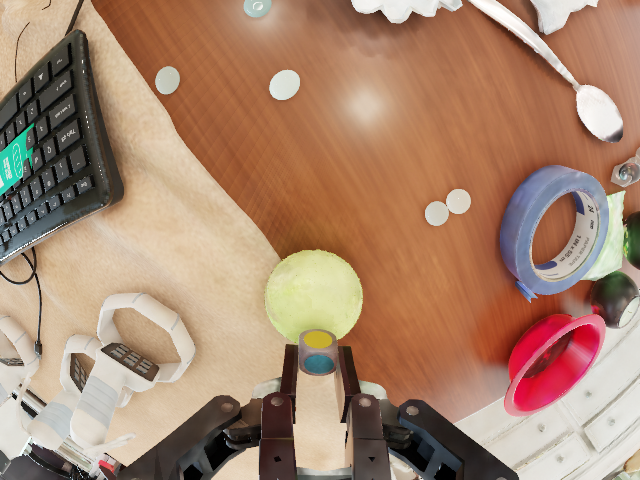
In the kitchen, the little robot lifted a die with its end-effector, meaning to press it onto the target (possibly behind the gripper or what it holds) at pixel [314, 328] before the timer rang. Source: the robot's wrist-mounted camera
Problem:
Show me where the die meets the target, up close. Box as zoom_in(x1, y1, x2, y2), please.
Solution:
zoom_in(270, 290, 370, 390)
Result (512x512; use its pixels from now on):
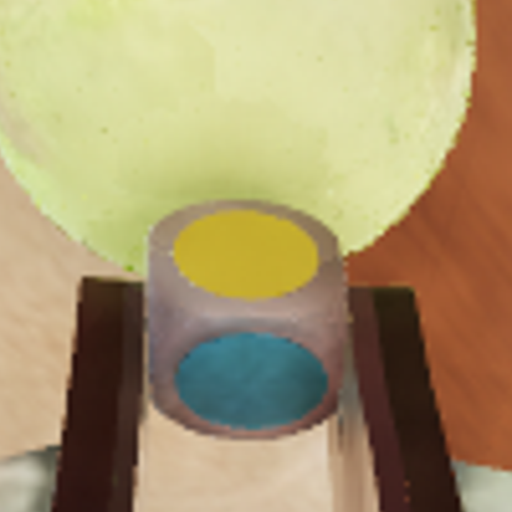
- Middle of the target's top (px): (225, 196)
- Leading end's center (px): (238, 262)
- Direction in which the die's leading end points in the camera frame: [-0.04, -0.37, 0.93]
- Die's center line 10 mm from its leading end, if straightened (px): (240, 323)
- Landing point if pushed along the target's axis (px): (237, 216)

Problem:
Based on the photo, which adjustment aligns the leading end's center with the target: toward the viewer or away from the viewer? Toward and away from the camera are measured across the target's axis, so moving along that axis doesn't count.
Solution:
Toward

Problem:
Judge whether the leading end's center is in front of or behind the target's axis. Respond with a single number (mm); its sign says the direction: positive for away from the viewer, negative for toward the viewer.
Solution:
+3
